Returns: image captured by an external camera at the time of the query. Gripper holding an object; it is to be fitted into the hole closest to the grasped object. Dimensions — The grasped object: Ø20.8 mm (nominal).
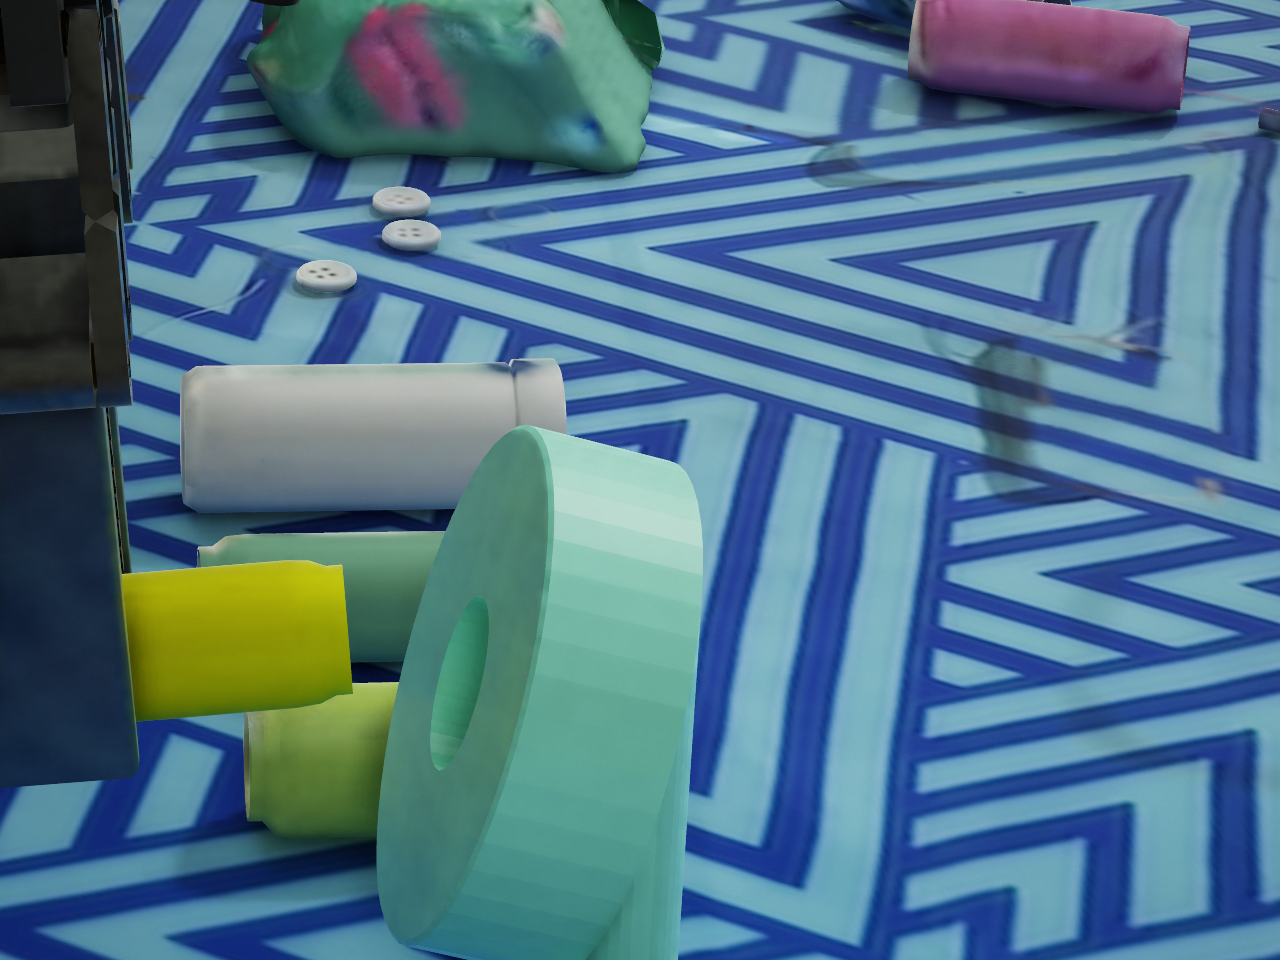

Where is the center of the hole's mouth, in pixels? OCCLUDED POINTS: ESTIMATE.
(459, 682)
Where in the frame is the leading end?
(347, 629)
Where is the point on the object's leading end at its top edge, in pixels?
(342, 564)
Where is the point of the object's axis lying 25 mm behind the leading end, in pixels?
(169, 644)
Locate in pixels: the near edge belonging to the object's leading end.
(348, 633)
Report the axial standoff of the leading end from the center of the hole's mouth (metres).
0.0164 m
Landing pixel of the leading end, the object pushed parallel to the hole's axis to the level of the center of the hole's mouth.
(457, 655)
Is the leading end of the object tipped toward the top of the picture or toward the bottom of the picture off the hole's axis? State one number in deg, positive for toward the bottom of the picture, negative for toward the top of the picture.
-18
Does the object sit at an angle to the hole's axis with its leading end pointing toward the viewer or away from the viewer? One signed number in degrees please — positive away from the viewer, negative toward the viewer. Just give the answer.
-12
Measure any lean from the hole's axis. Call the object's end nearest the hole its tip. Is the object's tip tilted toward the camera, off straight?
Yes.
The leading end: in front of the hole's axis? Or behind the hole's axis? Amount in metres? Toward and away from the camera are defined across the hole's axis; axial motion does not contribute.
Behind, 0.0045 m
